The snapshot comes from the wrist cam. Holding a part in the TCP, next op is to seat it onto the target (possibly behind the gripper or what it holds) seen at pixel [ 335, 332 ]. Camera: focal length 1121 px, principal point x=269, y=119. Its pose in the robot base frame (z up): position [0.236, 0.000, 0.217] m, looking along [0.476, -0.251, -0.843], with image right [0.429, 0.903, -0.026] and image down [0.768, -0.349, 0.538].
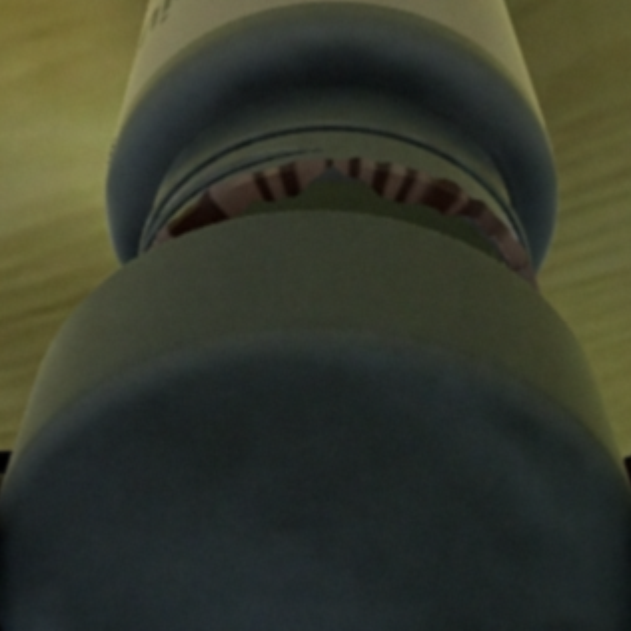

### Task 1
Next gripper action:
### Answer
Tilt the part's back end 6.6° farther from the camera, pivoting on its leading end. Move the part 2.2 mm right and 1.7 mm closer to the camera. Then guide it straight on.
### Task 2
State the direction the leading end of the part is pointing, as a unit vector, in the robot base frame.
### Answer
[0.11, -0.04, -0.99]
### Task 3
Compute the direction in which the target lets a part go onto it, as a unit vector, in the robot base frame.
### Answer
[0.00, 0.00, -1.00]
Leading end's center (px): x=314, y=455
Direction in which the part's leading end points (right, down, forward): [0.03, -0.44, 0.90]
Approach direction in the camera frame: [0.03, -0.54, 0.84]
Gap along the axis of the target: 13.8 mm
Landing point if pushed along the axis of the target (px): x=313, y=345
